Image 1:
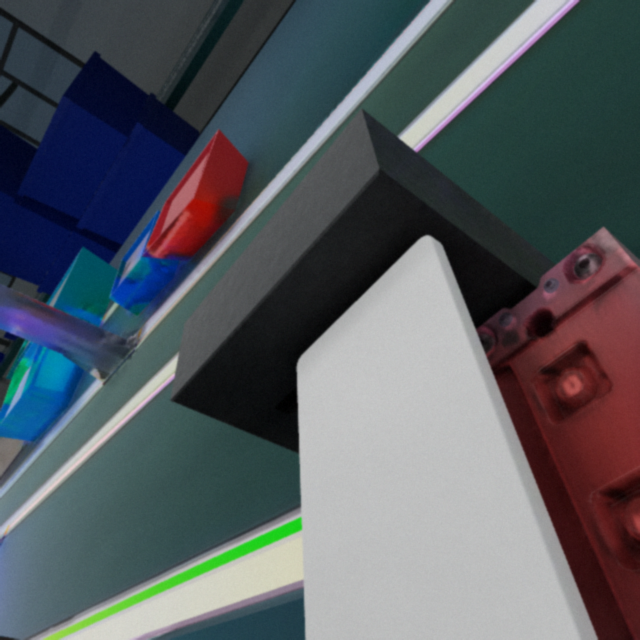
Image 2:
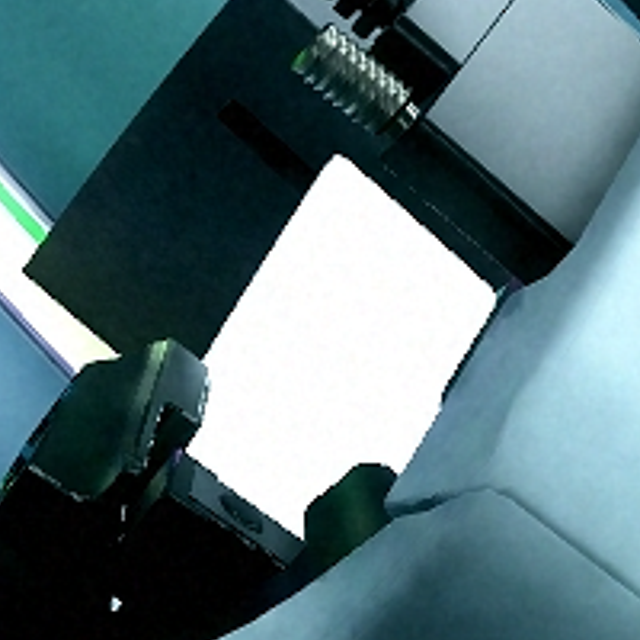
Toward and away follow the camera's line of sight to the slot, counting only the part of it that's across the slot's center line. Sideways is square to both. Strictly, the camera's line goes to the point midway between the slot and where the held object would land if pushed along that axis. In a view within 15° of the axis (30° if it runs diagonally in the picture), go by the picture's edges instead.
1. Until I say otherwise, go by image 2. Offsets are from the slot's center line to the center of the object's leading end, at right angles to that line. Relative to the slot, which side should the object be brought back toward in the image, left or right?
Left
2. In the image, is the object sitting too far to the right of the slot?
Yes
